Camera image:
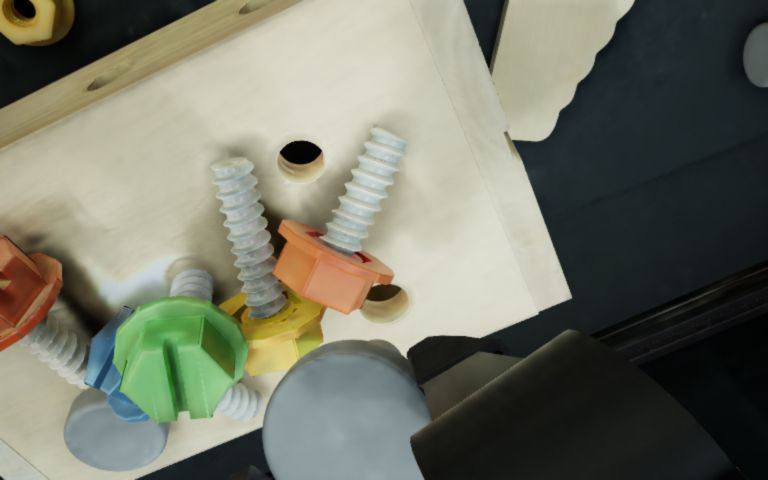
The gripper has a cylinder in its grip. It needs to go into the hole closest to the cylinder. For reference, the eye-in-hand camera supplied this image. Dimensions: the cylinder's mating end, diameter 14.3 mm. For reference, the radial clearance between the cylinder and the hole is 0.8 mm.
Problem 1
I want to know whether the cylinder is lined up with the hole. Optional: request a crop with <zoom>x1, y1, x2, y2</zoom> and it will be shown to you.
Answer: <zoom>200, 10, 670, 480</zoom>
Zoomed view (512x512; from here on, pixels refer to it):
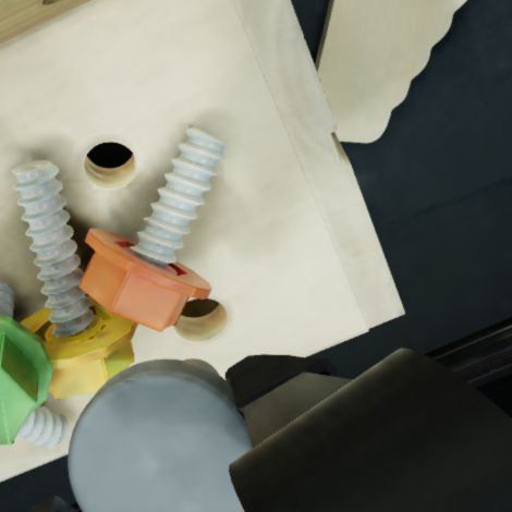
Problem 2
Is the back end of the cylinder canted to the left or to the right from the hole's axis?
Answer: left
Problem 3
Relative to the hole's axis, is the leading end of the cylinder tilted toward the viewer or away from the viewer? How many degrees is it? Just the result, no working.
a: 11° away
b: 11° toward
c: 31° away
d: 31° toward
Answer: c
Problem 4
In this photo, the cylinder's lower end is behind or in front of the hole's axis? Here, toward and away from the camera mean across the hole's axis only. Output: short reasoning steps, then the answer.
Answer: Leading end at [193, 387], hole at [200, 320]
Gap along the axis ≈ 42.1 mm
Pushed straight in, it lands at [176, 283]
Its miss has a component of 40.5 px toward the viewer
Scale that way ≈ 2.75 px/mm
Offset = 40.5 / 2.75 = 14.7 mm
Final answer: in front
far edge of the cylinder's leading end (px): [196, 416]
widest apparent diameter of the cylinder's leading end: 60 px
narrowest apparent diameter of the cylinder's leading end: 58 px
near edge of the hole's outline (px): [196, 298]
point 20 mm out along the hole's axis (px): [209, 366]
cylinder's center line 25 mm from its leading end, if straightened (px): [207, 470]
